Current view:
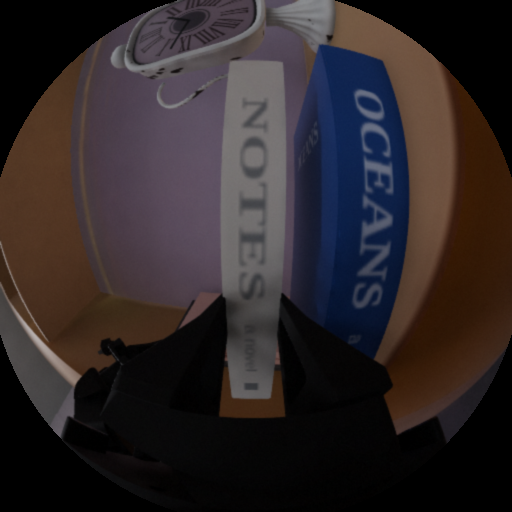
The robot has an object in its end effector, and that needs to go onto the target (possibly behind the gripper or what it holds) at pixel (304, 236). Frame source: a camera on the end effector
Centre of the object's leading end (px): (270, 236)
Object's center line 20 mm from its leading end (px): (248, 235)
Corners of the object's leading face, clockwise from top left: (283, 61), (270, 398), (262, 305), (266, 147)
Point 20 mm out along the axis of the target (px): (281, 236)
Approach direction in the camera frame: [1.00, 0.02, -0.08]
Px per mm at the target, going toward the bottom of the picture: 1.2
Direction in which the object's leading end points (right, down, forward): [1.00, 0.02, 0.01]
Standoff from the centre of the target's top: 29.8 mm
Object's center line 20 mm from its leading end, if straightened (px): (248, 235)
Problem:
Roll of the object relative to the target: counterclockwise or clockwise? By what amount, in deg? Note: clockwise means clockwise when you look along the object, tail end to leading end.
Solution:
0.2 degrees counterclockwise
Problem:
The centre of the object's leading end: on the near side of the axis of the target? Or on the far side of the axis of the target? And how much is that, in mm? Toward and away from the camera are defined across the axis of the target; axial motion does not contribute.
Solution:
Can't tell exactly from this view: somewhere between 12.0 mm to the far side and 33.0 mm to the far side. I'd look again from closer, or from another side.
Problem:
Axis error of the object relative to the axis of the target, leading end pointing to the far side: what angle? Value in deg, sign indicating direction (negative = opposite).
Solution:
+5.5
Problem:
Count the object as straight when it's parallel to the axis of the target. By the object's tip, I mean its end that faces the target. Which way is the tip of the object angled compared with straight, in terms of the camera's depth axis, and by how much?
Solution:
Away from the camera, 5.5°
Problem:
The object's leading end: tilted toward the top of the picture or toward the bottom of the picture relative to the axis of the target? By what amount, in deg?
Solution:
0.0 degrees
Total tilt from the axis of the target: 5.5 degrees
